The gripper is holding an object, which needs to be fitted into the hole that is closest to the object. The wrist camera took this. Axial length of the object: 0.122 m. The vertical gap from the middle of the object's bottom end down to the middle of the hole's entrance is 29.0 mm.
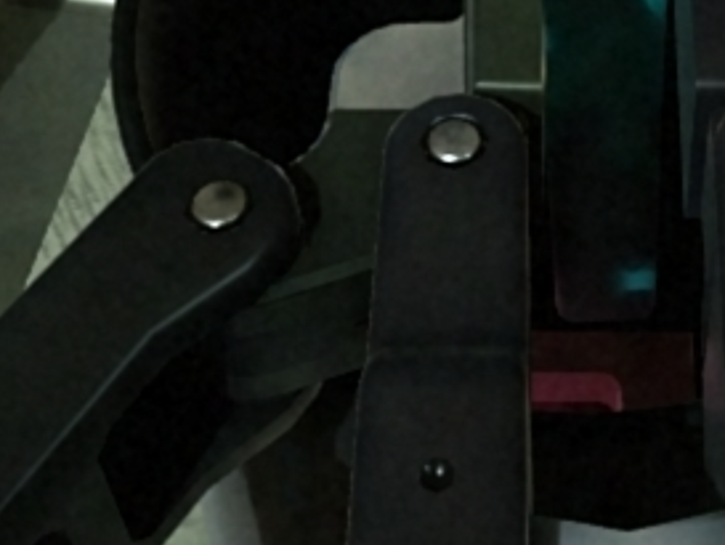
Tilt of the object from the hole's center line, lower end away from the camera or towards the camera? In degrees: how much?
Away, 7 deg
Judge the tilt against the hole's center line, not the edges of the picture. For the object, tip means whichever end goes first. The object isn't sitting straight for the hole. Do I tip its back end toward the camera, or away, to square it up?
Away
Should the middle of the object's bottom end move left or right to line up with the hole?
Left
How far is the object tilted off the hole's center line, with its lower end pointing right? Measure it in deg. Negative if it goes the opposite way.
2
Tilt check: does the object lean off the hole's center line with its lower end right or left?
Right
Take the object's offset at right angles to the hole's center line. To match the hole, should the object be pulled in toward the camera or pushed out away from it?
Pulled in
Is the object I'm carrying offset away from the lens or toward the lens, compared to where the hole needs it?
It's offset away from the lens.
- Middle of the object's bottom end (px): (605, 298)
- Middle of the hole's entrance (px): (568, 400)
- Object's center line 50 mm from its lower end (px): (607, 153)
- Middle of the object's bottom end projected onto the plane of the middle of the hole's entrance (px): (595, 384)
